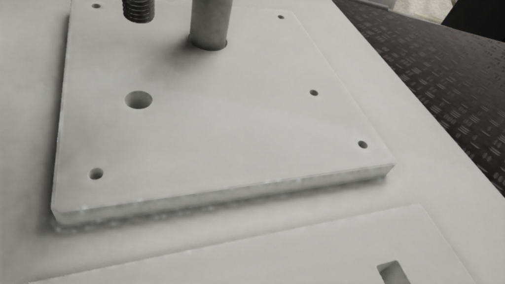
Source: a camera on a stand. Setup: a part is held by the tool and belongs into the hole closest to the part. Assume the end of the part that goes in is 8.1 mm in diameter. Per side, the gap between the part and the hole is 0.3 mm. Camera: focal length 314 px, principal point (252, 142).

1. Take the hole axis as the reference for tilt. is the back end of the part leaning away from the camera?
no
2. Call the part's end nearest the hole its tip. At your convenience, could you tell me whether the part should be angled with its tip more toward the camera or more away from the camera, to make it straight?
Toward
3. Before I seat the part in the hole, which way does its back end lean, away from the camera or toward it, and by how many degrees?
Toward the camera, by 7 degrees.
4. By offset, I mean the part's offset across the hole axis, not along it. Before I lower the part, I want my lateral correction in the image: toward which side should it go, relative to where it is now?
The left.
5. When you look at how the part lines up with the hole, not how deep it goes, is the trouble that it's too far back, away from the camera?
Yes
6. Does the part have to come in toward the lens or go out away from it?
in
